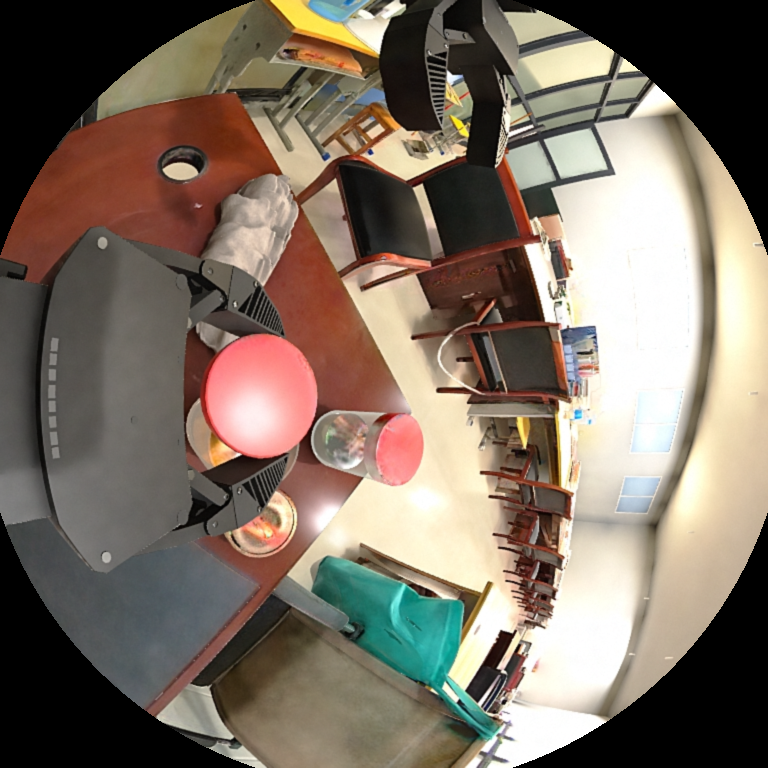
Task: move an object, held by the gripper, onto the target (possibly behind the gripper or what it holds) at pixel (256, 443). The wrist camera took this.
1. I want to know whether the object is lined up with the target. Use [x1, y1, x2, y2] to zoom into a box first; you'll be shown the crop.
[70, 230, 410, 570]
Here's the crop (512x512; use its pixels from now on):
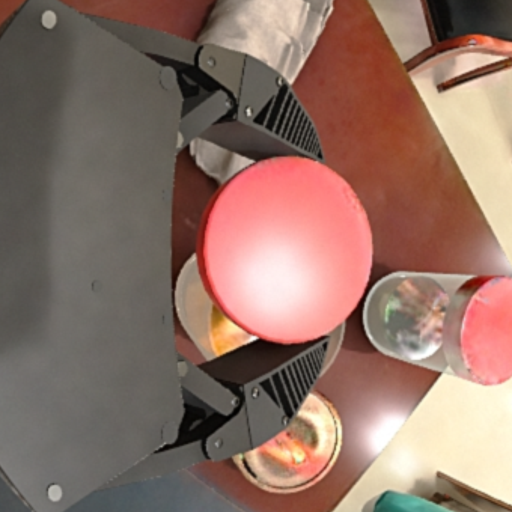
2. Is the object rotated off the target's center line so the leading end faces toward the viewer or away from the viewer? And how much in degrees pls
0.3 degrees toward
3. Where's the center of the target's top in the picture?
[280, 321]
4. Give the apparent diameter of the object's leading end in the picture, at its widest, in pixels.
175
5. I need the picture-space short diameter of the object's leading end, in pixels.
158
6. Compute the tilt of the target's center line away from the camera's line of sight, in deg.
21.6
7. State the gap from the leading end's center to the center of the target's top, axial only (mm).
4.6
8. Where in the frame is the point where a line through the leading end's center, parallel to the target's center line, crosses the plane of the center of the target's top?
[277, 249]
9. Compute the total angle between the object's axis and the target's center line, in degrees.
0.3
